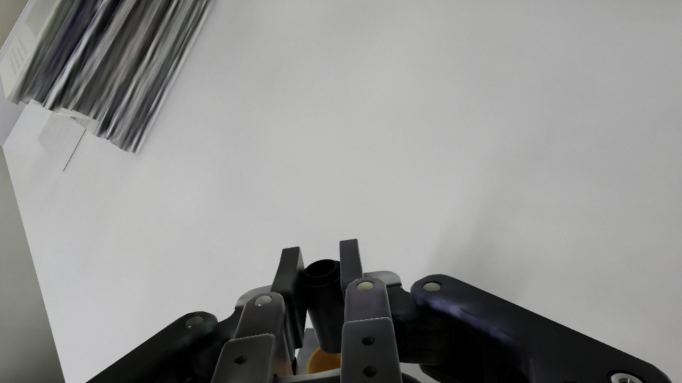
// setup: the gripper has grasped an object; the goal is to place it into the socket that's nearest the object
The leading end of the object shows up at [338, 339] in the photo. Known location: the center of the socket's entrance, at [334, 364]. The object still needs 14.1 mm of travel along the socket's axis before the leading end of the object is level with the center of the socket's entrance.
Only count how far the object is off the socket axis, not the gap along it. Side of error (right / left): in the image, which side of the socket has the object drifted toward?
Right
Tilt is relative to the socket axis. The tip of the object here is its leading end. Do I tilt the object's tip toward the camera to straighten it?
No.
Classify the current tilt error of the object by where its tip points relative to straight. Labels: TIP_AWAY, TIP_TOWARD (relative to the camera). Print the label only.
TIP_TOWARD
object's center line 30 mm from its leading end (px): [323, 276]
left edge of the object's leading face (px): [318, 345]
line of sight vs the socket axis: 39°
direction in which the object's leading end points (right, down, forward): [0.19, 0.94, 0.30]
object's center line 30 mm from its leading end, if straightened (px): [323, 285]
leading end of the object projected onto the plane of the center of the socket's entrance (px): [344, 362]
